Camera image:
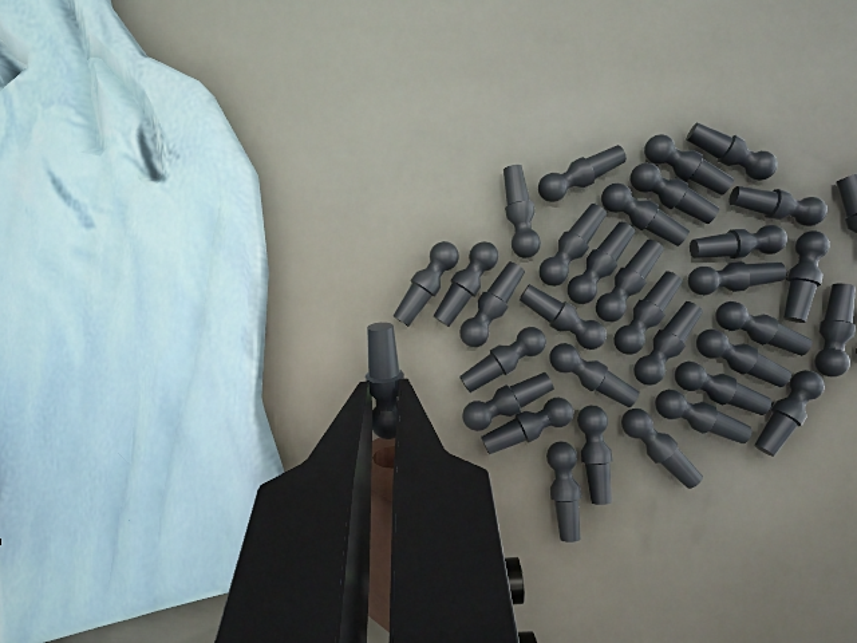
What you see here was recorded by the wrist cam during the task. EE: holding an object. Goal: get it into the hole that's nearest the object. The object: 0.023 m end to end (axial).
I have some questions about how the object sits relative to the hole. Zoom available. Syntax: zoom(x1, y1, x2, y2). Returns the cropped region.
zoom(280, 280, 490, 490)
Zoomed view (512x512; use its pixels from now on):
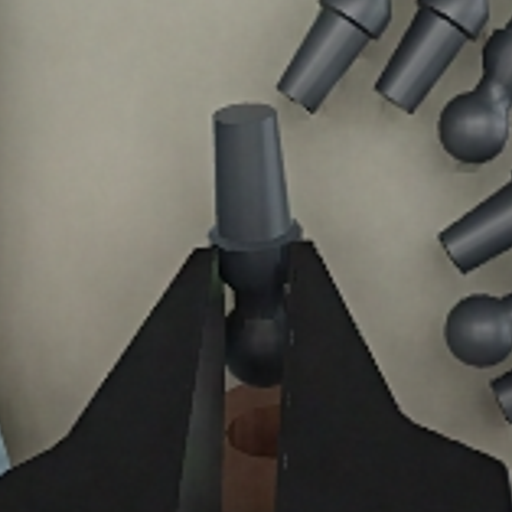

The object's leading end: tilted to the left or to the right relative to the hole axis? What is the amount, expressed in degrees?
1° right

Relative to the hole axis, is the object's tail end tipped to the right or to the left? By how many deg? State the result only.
1° left

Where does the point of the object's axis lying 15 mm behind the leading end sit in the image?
[253, 211]

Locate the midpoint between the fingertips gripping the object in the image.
[258, 251]

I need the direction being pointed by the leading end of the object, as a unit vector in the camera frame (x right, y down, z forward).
[0.05, 0.94, 0.33]

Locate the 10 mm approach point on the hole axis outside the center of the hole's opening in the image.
[270, 319]

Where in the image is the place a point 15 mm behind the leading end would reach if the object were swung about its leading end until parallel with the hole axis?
[257, 209]

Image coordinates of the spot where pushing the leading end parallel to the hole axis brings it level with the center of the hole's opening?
[270, 433]
